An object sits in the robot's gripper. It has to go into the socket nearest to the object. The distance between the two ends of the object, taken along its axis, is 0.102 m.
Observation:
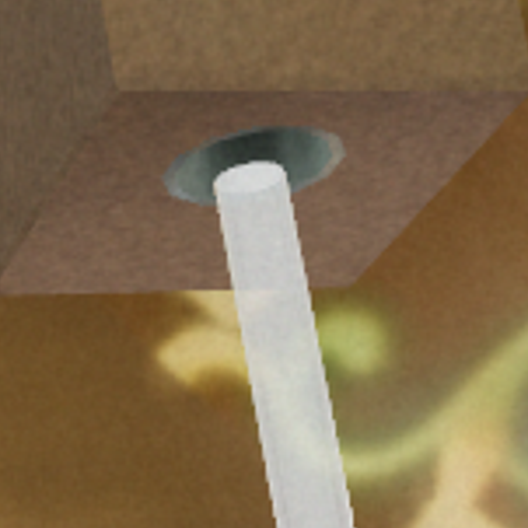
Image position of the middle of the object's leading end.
(249,178)
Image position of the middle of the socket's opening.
(253,166)
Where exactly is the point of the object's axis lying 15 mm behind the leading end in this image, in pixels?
(289,389)
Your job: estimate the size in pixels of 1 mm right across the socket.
14.8
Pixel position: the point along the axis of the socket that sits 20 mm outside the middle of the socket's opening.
(304,441)
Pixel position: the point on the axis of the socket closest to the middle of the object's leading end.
(260,204)
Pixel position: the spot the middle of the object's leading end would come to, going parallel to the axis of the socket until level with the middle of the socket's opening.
(242,139)
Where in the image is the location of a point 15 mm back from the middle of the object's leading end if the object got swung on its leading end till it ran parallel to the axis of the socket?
(288,388)
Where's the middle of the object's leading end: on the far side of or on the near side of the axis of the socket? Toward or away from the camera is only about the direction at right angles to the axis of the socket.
near side
